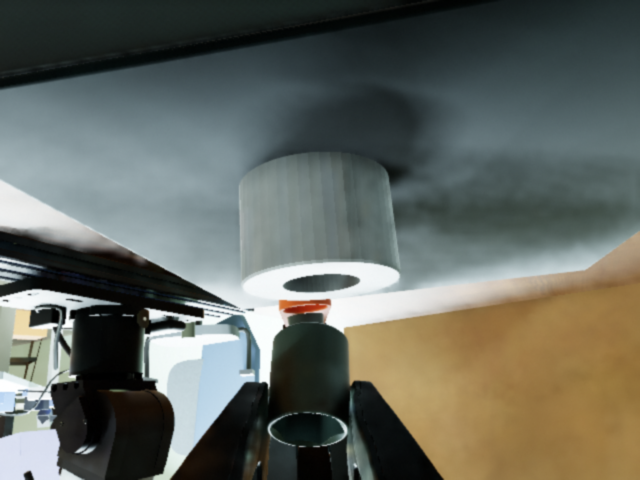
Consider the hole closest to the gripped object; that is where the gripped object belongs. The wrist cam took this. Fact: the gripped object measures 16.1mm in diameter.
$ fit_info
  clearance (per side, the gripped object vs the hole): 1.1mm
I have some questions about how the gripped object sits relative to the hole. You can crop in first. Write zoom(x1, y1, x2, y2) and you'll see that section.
zoom(170, 220, 420, 470)
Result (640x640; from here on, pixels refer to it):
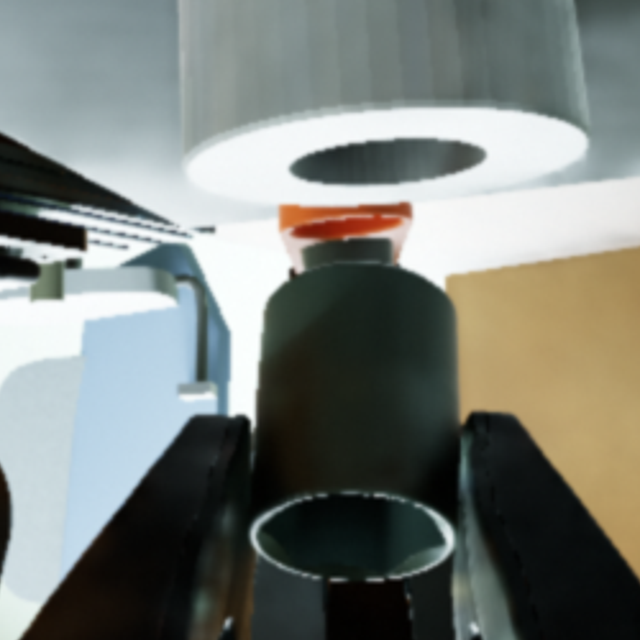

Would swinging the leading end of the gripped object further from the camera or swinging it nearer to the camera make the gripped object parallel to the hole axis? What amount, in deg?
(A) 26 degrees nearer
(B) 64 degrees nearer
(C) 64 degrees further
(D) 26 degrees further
A

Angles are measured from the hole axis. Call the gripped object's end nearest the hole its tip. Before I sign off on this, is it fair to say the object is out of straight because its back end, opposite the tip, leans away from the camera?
No

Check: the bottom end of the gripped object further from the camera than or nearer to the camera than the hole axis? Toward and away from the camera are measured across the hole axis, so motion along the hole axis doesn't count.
Nearer

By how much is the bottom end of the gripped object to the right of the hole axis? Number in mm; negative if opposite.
-3

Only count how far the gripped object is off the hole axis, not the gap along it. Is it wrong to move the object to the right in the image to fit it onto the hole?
No

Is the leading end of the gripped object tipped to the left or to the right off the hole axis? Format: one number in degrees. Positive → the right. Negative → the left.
4

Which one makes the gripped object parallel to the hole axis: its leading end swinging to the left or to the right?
Left
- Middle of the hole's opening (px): (387, 163)
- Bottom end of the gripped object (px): (360, 313)
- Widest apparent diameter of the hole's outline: 198 px
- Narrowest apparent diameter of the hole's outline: 46 px
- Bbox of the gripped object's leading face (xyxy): [263, 257, 456, 363]
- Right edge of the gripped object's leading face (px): (457, 312)
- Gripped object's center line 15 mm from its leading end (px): (355, 485)
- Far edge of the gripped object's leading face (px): (361, 363)
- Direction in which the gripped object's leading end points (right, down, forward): [0.01, -0.71, 0.70]

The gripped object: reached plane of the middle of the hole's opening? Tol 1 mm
No
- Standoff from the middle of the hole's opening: 14 mm
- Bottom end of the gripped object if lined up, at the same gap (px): (399, 320)
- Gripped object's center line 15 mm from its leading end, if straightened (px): (373, 504)
